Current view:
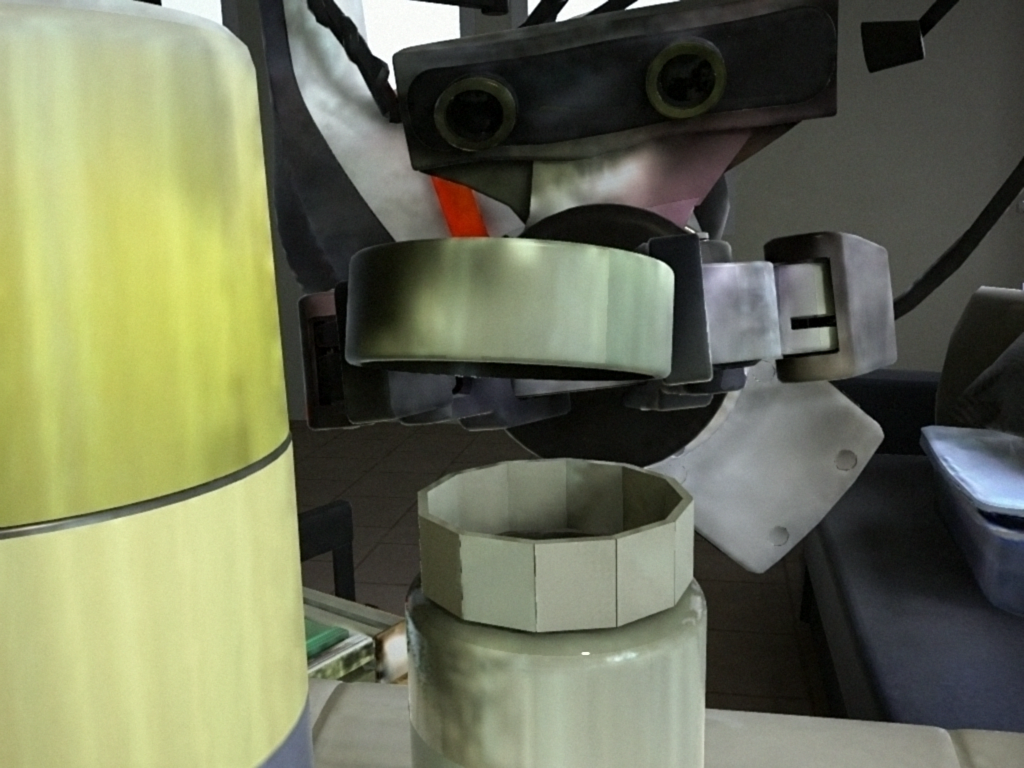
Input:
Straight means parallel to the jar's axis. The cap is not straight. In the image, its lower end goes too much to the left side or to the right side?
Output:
left
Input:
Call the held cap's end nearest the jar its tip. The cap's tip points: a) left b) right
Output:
a
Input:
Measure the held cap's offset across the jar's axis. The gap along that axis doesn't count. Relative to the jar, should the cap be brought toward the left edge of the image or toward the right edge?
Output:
It should be brought toward the right edge.
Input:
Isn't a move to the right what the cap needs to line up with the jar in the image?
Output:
Yes
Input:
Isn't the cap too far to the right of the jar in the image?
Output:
No
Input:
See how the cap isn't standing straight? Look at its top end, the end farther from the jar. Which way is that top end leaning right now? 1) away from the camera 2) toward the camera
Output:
1
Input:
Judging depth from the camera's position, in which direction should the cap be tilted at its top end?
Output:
Toward the camera's position
